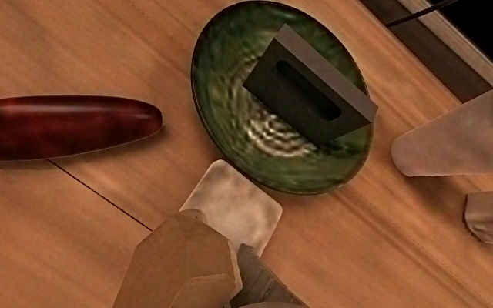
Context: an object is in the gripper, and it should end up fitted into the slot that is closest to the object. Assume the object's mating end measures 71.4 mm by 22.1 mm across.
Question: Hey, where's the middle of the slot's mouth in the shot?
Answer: (305, 92)
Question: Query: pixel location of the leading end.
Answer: (250, 183)
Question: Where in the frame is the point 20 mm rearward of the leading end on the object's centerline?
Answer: (238, 204)
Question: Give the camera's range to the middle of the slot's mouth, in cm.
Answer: 21.9 cm
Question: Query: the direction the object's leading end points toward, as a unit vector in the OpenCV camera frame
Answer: [0.50, -0.76, 0.40]
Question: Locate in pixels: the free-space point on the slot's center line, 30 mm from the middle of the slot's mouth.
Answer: (291, 115)
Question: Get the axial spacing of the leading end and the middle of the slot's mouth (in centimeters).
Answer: 9.12 cm
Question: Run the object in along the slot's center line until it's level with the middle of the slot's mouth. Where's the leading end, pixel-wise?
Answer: (295, 109)
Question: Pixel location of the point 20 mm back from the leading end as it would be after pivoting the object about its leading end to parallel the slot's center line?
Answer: (238, 204)
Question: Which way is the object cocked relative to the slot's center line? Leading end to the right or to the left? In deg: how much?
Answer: 0 deg
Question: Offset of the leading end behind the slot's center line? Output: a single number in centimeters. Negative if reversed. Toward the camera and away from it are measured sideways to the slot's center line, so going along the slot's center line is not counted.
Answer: +2.69
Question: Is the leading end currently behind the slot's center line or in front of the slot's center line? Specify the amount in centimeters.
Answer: behind, 2.69 cm
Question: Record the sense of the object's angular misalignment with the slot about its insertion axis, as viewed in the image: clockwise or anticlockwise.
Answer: clockwise
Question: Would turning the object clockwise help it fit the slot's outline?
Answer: No.
